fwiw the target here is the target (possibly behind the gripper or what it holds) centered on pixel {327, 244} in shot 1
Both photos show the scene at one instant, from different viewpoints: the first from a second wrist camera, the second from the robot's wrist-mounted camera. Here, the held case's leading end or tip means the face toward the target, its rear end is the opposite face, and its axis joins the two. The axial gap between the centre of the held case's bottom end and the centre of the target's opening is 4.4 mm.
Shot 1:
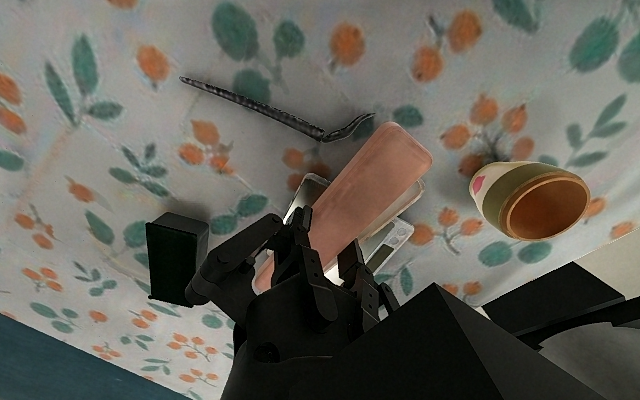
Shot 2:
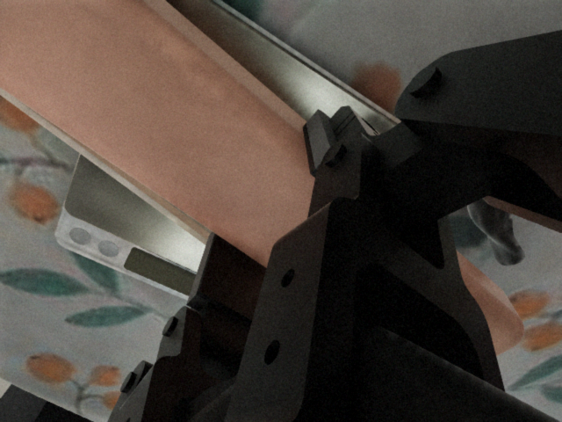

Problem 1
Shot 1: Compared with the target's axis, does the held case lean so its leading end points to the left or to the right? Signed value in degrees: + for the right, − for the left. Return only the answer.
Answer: 0.7
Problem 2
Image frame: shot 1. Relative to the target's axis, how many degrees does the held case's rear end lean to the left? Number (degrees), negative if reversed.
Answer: 0.7
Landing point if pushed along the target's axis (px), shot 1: (327, 222)
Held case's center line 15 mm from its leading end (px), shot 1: (326, 234)
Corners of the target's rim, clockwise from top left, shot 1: (253, 285), (391, 154), (426, 189), (285, 304)
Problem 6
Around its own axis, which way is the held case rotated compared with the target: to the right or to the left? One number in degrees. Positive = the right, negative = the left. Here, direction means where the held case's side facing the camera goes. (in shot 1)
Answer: -4.6
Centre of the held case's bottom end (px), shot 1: (327, 224)
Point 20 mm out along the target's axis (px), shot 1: (327, 257)
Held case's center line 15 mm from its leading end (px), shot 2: (288, 212)
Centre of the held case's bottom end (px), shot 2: (290, 191)
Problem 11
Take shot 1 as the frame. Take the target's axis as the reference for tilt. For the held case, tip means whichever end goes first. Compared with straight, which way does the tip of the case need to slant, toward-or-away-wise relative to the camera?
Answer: Away from the camera
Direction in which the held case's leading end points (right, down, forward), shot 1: [0.06, -0.47, 0.88]
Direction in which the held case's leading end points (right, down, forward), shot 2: [0.06, -0.49, 0.87]
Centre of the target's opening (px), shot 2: (219, 184)
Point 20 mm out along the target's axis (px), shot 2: (207, 212)
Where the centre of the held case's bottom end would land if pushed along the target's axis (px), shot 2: (290, 186)
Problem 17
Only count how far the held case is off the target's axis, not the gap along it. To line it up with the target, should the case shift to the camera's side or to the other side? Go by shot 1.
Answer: the other side
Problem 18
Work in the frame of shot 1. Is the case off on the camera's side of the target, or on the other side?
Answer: the camera's side
